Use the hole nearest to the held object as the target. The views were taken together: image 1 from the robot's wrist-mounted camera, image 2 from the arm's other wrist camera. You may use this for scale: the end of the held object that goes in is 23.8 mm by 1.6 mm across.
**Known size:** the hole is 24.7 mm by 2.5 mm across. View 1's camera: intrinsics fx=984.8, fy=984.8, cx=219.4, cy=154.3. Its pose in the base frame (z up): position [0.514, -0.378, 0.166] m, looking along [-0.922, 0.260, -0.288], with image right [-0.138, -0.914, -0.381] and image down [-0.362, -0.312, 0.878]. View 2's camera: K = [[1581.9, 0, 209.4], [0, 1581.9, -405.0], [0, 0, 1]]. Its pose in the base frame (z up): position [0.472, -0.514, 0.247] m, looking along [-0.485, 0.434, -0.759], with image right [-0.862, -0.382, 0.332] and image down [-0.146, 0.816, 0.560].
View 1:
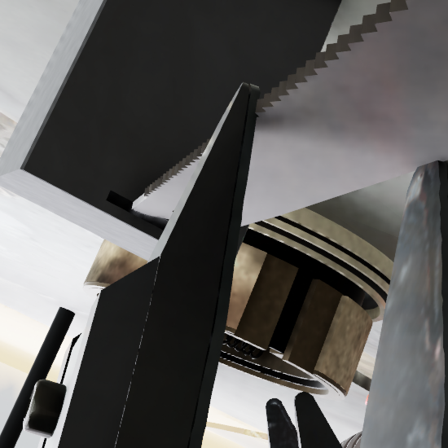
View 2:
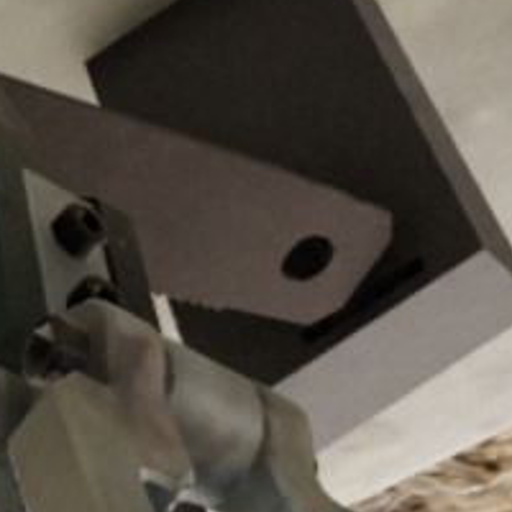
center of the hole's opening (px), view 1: [154, 219]
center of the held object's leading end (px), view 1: [178, 217]
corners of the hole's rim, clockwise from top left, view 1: [110, 190], [200, 237], [196, 247], [105, 200]
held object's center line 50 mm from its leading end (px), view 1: [231, 191]
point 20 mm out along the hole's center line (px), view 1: [190, 215]
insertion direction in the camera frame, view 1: [-0.43, 0.10, 0.89]
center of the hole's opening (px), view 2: [361, 301]
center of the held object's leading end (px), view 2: [363, 270]
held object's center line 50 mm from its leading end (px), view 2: [177, 219]
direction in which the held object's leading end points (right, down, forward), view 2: [0.61, 0.43, 0.66]
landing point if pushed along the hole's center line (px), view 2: [374, 279]
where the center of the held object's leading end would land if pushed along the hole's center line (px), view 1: [170, 218]

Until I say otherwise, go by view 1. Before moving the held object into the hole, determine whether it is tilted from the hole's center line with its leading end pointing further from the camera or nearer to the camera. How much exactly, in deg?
further, 12.3°

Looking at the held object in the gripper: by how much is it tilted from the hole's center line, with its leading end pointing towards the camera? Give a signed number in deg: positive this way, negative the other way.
-12.3

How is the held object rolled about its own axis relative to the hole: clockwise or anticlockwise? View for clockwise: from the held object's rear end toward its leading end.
anticlockwise

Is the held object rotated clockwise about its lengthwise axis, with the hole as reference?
no

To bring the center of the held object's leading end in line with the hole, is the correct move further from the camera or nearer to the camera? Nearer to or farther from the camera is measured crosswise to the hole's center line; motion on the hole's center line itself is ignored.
nearer

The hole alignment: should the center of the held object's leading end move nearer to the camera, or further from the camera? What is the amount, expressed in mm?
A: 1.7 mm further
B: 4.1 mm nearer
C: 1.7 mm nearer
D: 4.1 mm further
B

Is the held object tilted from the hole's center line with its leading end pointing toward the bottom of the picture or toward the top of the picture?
down

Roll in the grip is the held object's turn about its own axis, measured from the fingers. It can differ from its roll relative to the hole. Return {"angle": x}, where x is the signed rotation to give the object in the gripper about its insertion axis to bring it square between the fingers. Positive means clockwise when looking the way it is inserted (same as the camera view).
{"angle": 6.8}

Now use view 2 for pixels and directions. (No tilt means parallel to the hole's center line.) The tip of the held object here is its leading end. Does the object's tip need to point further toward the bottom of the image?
Yes

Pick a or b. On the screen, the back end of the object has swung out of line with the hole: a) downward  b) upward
a
